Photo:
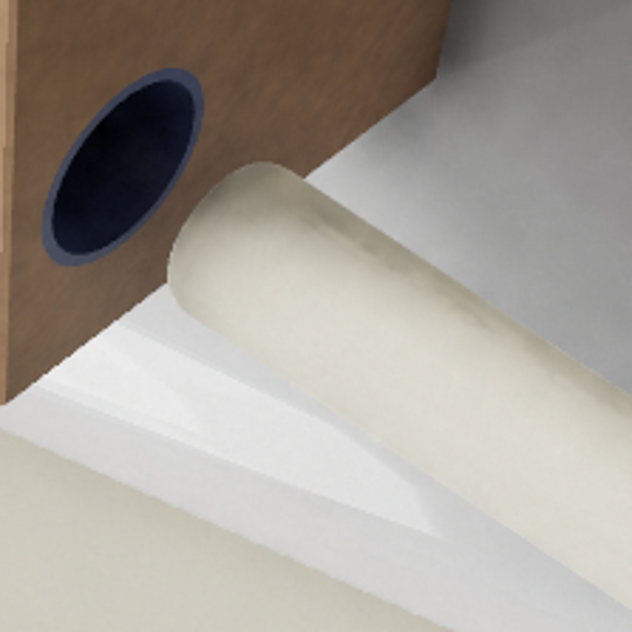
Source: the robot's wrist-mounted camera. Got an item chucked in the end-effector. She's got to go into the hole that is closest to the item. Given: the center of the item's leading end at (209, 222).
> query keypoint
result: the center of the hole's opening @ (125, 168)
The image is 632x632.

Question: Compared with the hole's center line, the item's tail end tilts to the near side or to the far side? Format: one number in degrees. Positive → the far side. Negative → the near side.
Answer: 5
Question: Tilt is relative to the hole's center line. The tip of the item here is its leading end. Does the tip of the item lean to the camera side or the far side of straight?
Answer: It leans to the camera side, by 5°.
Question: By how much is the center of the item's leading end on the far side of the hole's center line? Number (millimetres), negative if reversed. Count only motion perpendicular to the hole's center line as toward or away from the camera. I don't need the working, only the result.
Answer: 5.2
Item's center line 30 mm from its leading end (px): (518, 427)
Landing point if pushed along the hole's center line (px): (150, 183)
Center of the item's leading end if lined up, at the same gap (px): (186, 208)
